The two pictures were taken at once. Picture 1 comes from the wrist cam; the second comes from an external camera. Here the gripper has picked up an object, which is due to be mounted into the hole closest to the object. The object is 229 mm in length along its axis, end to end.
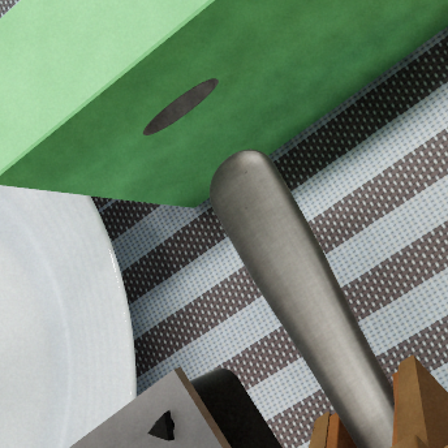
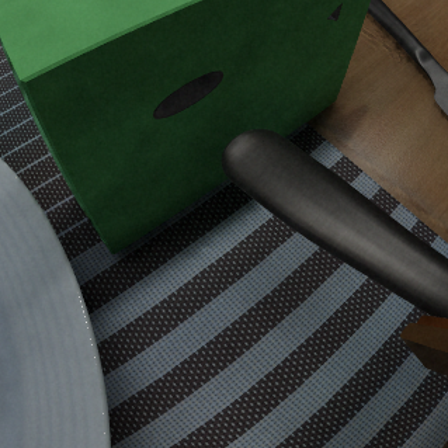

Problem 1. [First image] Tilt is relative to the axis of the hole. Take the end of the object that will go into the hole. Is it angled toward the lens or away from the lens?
Away from the lens

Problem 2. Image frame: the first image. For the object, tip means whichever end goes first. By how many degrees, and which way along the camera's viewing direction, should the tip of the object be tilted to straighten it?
8° toward the camera

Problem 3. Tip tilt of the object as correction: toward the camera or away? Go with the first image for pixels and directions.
As correction, the tip should be tilted 8° toward the camera.

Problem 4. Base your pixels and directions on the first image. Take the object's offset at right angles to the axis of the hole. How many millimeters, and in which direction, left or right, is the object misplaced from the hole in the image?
4.5 mm, right

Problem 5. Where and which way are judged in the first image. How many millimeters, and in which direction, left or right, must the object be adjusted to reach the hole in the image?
4.5 mm, left

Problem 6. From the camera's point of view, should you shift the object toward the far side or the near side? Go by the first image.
The near side
